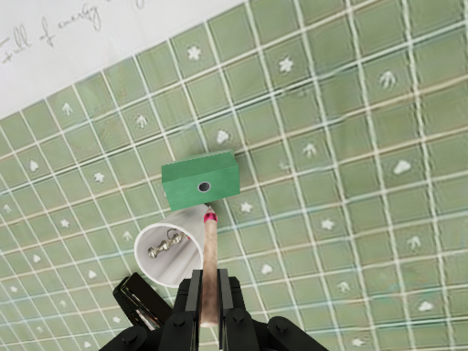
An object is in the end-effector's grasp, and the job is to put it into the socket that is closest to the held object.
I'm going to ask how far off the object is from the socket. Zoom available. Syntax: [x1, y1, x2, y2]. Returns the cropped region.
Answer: [150, 150, 250, 250]
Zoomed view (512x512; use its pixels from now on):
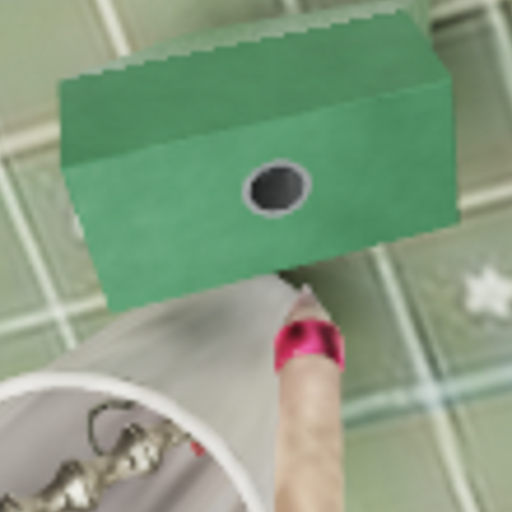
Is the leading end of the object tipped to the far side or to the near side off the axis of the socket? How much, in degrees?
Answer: near side, 6 degrees
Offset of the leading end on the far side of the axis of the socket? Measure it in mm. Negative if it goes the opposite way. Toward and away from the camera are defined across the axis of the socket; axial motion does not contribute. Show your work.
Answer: Leading end at (305, 286), socket at (277, 189)
Gap along the axis ≈ 11.4 mm
Pushed straight in, it lands at (293, 248)
Its miss has a component of 61.5 px to the far side
Scale that way ≈ 4.03 px/mm
Offset = 61.5 / 4.03 = 15.3 mm
Answer: 15.3
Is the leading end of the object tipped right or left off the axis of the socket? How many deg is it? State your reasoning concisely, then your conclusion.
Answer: Leading end at (305, 286)
30 mm back along its center line: (305, 429)
If it were straight, that would be at (344, 407)
The difference has a component of 44.5 px left
At about 6.21 px/mm, that's 44.5 / 6.21 = 7.2 mm
Its back end leans asin(7.2 / 30) = 14° that way, so its leading end points right
Answer: right, 14 degrees
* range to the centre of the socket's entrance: 18.7 cm
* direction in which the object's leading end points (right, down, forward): [-0.09, -0.66, 0.74]
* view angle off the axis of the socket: 37 degrees
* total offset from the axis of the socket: 15.3 mm
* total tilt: 15 degrees
